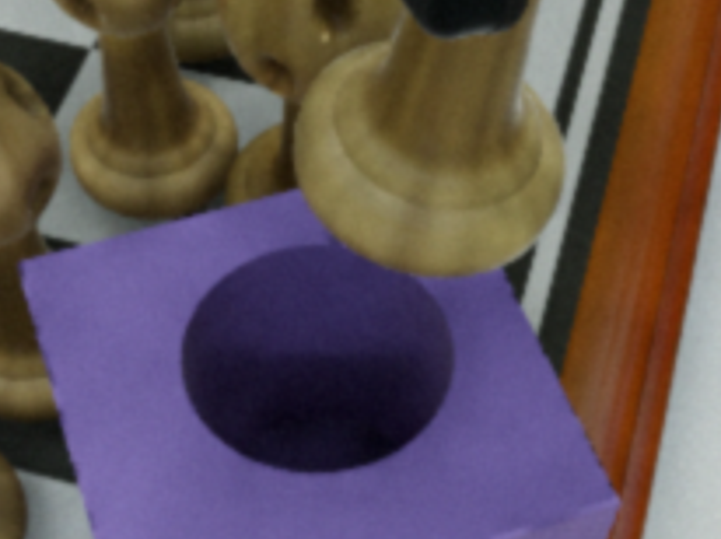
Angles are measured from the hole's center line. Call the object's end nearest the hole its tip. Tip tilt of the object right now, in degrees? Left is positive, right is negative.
+8.7°
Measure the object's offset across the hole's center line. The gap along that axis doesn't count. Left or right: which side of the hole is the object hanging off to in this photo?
right
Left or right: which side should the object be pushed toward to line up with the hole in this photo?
left
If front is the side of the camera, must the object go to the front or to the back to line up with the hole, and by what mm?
To the front, 9.0 mm.
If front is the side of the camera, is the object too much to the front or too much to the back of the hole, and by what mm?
Too much to the back, 9.0 mm.
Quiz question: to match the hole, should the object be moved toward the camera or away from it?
Toward it
